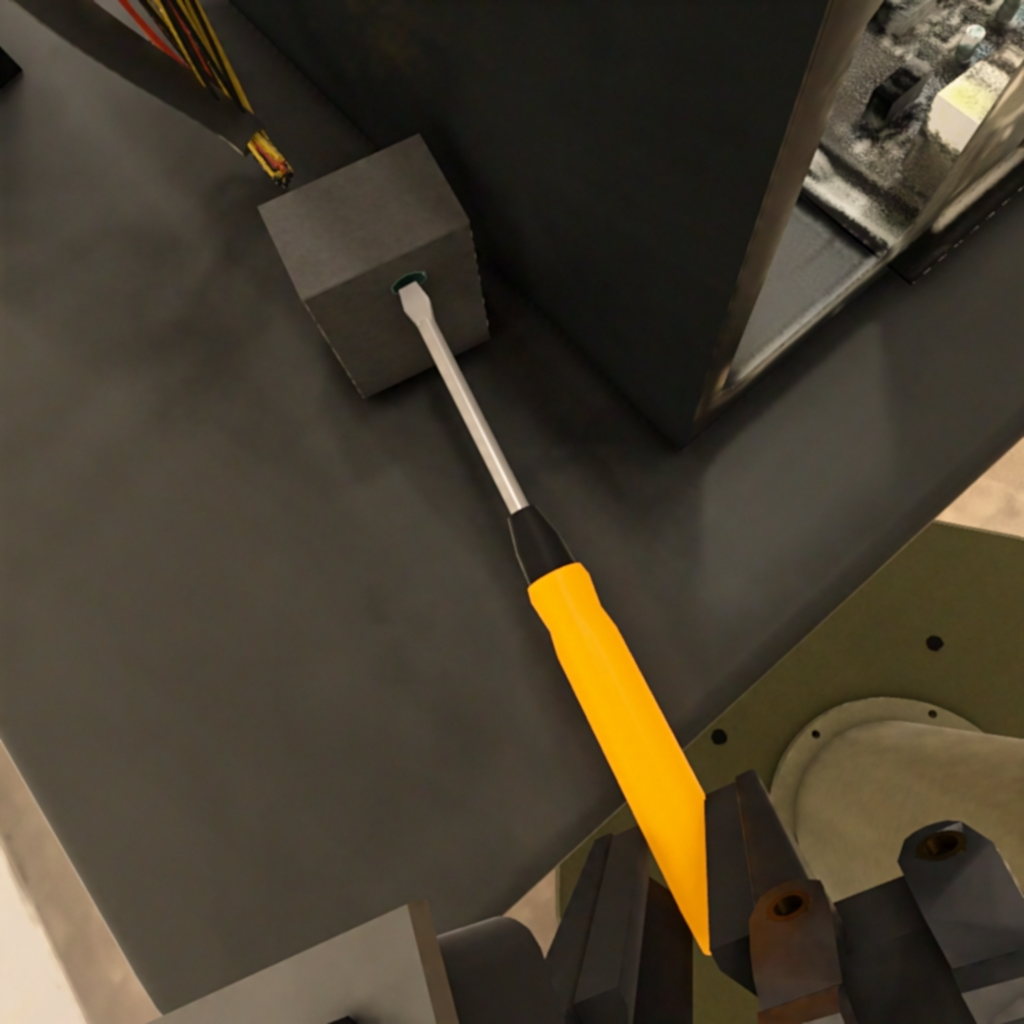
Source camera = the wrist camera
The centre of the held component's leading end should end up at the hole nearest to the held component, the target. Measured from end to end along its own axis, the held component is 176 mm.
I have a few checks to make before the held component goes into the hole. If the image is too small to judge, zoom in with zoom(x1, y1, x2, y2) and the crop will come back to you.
zoom(350, 240, 470, 360)
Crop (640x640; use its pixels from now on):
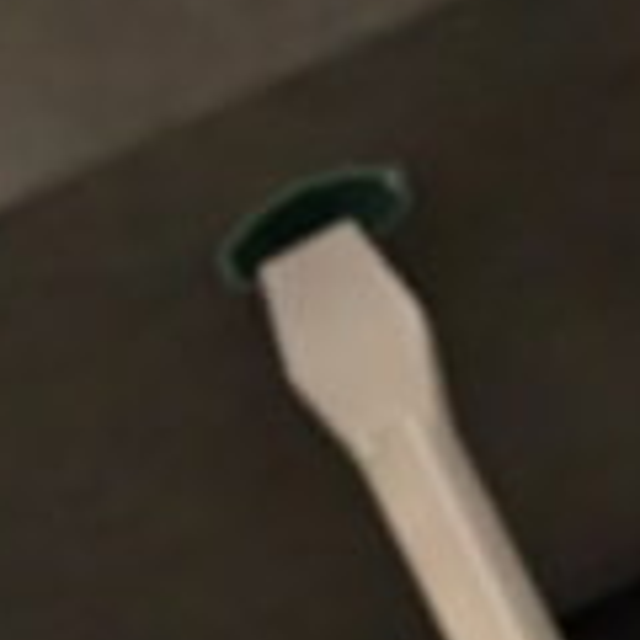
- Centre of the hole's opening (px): x=315, y=228
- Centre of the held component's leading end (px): x=307, y=248
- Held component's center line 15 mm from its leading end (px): x=421, y=474
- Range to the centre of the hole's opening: 20.7 cm
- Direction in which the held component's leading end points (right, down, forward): [-0.43, -0.86, 0.29]
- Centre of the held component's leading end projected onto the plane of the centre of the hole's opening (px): x=292, y=219
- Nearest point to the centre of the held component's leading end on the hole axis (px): x=330, y=257
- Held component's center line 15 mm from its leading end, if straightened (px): x=427, y=476
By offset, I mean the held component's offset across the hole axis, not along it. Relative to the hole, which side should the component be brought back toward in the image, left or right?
Right
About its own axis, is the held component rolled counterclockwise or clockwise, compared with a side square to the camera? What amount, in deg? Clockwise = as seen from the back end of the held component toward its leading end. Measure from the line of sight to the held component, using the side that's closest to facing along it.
2° counterclockwise
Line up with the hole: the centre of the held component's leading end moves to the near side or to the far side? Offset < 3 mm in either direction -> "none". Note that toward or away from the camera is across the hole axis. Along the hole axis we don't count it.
none
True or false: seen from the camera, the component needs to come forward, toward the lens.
False
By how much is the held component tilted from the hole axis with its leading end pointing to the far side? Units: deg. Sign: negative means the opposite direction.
2
